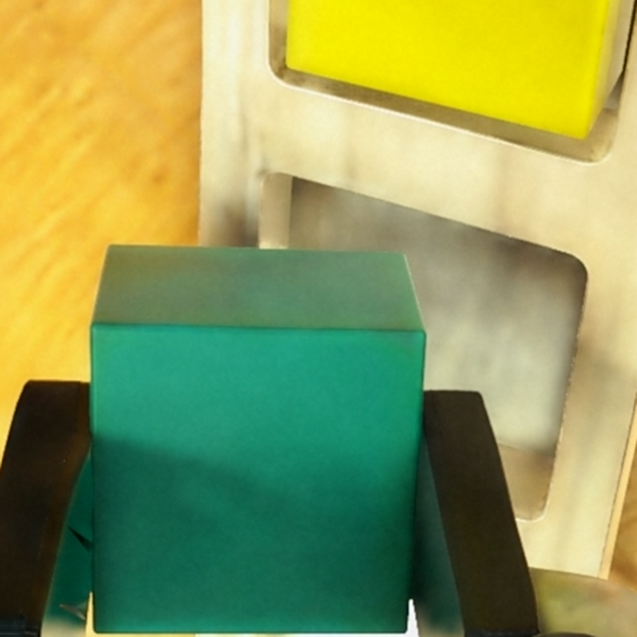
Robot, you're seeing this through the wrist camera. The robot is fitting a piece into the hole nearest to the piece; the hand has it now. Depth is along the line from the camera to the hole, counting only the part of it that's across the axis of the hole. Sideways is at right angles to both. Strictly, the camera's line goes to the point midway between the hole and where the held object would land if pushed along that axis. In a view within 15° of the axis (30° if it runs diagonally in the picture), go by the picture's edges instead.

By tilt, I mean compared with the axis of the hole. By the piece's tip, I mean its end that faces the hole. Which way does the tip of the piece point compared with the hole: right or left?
Left
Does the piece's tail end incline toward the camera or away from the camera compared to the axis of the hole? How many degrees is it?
Toward, 25.1°
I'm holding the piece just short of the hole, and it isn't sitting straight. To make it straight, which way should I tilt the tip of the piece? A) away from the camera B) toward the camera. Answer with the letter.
B
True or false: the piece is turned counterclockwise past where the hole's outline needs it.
True
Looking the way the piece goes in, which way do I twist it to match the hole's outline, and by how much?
Clockwise, 3.8°
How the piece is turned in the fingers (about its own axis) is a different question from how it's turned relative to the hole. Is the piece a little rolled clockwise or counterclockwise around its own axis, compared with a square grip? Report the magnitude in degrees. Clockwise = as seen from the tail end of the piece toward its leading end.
0.0°
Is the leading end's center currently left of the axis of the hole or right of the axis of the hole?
Left
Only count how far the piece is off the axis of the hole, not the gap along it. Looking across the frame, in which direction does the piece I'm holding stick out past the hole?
To the left.
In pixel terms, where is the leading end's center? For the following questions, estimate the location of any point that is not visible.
x=254, y=390
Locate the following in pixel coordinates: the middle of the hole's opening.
x=408, y=353
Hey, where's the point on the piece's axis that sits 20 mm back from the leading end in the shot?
x=255, y=471
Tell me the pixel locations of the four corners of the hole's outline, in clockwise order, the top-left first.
x=262, y=166, x=593, y=258, x=543, y=526, x=250, y=433
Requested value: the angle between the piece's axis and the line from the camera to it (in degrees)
23.9°
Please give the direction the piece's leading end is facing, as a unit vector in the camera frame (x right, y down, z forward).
[-0.11, -0.36, 0.93]
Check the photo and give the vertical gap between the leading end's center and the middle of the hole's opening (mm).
13.3 mm
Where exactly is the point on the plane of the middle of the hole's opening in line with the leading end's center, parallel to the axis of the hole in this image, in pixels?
x=301, y=324
